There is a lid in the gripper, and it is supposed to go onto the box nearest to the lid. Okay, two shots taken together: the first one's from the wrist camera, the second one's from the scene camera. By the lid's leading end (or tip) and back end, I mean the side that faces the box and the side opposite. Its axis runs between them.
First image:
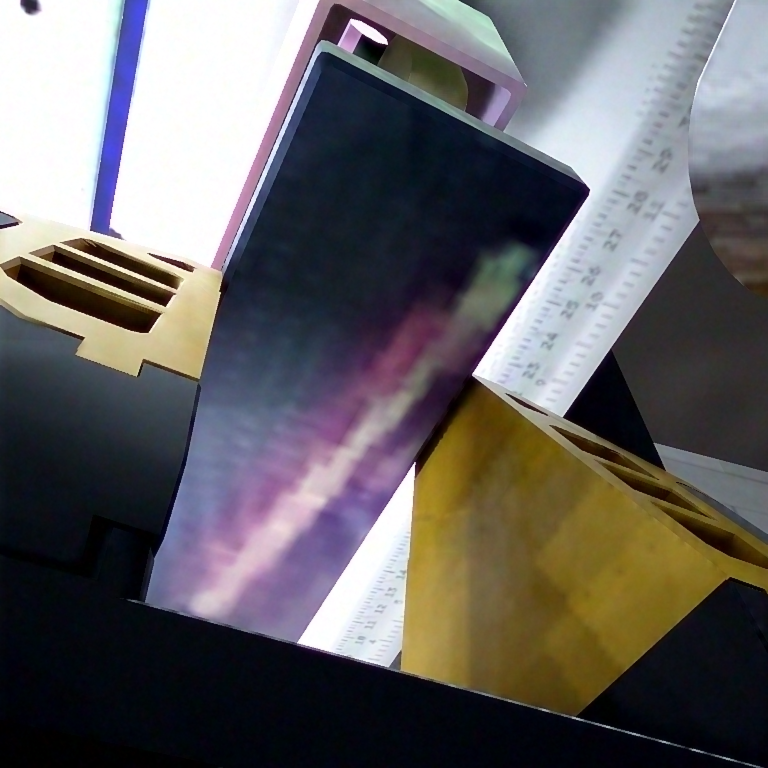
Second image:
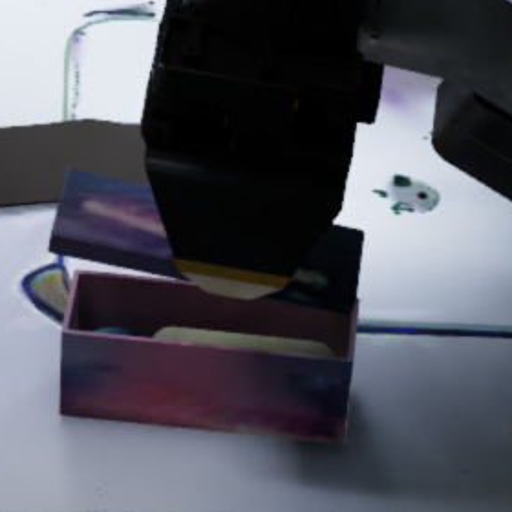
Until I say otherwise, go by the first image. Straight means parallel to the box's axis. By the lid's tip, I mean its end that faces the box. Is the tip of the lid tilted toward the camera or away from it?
away
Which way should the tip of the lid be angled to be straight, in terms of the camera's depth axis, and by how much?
Toward the camera, 7.2°
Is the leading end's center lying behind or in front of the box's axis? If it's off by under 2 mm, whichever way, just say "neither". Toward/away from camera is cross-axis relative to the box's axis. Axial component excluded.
behind
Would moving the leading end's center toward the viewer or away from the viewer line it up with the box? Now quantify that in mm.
toward, 2.8 mm
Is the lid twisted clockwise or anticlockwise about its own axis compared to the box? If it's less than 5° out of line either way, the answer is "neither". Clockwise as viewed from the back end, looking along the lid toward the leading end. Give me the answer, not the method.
neither
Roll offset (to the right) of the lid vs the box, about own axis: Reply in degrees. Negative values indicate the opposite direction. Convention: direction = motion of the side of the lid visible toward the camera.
0.8
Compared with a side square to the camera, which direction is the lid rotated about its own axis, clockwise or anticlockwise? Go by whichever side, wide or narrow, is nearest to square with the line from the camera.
clockwise
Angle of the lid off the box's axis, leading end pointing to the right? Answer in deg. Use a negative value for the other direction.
-0.5
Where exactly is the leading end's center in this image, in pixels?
(298, 405)
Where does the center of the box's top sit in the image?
(305, 291)
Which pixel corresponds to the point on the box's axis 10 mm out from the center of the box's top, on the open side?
(304, 324)
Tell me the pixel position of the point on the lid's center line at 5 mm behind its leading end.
(297, 424)
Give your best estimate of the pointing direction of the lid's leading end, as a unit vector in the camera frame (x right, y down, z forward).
[-0.07, -0.55, 0.83]
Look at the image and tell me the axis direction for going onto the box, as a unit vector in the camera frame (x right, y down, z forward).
[-0.05, -0.65, 0.76]
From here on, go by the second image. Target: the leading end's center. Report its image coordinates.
(206, 250)
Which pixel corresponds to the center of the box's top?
(211, 315)
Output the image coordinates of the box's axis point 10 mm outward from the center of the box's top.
(212, 291)
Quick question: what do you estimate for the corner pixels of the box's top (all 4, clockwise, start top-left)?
(75, 270), (357, 298), (350, 361), (61, 332)
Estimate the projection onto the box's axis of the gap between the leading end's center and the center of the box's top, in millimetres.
26.9 mm
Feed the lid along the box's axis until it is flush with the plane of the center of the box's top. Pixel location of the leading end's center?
(202, 315)
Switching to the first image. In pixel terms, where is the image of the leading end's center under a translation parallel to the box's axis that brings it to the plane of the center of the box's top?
(303, 304)
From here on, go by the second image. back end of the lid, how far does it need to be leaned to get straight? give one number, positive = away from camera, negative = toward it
-1.6°
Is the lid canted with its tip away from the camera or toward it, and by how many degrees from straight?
Tip toward the camera, 1.6°
